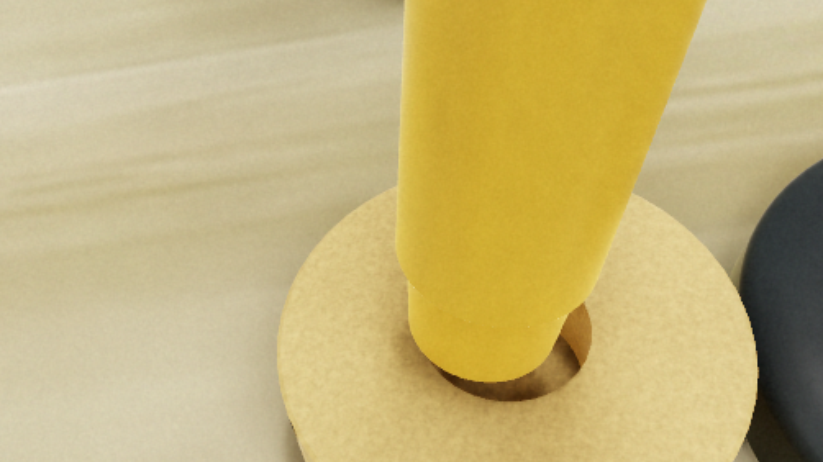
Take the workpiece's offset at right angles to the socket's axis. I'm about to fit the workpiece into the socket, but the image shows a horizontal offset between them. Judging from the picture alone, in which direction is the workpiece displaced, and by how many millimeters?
Left, 4 mm.
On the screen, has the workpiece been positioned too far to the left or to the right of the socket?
It has been positioned too far to the left.
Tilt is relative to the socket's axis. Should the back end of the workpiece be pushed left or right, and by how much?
Left, 6.8°
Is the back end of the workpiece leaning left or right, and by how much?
Right, 6.8°
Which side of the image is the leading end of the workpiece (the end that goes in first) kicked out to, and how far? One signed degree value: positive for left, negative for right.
6.8°
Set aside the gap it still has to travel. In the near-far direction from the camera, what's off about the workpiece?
It's too near the camera.
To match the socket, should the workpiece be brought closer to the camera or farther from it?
Farther
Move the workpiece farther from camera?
Yes
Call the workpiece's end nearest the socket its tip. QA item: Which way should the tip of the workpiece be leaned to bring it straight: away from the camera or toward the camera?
The tip should be leaned 3.3° away from the camera.
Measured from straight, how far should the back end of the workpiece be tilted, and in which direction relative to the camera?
3.3°, toward the camera
